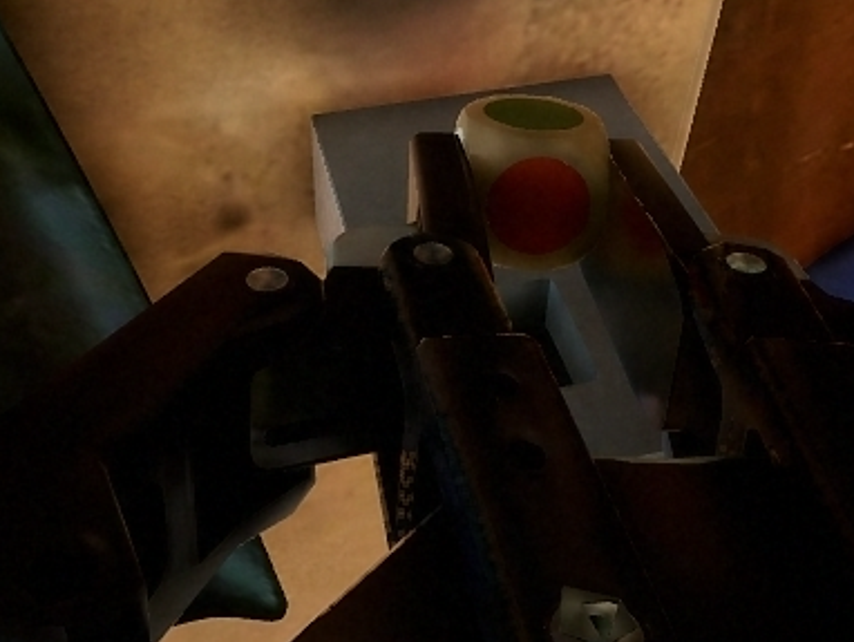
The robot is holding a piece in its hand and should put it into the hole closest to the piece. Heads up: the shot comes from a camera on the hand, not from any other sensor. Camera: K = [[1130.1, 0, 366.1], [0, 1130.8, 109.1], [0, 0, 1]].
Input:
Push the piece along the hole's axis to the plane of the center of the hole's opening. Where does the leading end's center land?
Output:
(508, 360)
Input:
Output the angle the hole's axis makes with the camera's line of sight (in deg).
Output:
42
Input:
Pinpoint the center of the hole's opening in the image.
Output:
(510, 337)
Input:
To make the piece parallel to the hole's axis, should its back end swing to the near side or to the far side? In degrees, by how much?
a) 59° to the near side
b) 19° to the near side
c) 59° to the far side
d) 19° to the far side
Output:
b
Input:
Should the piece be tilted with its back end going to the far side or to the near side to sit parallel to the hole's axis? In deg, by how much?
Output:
19° to the near side
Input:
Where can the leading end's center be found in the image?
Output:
(519, 242)
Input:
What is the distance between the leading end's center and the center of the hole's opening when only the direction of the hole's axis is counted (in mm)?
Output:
27
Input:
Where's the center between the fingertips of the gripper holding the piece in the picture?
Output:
(521, 195)
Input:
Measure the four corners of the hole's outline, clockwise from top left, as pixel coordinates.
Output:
(424, 298), (552, 277), (602, 379), (462, 405)
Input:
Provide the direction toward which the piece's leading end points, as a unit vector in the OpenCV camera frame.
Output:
[-0.05, 0.95, 0.31]
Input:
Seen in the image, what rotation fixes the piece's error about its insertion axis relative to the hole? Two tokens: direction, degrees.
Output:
anticlockwise 11
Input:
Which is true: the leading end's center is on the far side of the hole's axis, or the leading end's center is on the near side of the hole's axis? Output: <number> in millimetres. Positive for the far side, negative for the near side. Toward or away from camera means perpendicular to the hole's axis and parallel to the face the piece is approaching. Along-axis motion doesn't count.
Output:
-5
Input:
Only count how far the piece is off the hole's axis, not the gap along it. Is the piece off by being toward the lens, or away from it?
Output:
Toward the lens, 5 mm.
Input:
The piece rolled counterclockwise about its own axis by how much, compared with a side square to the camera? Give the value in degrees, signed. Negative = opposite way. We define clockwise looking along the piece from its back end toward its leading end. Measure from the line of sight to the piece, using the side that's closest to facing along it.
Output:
+11
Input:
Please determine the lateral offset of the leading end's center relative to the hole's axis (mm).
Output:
5
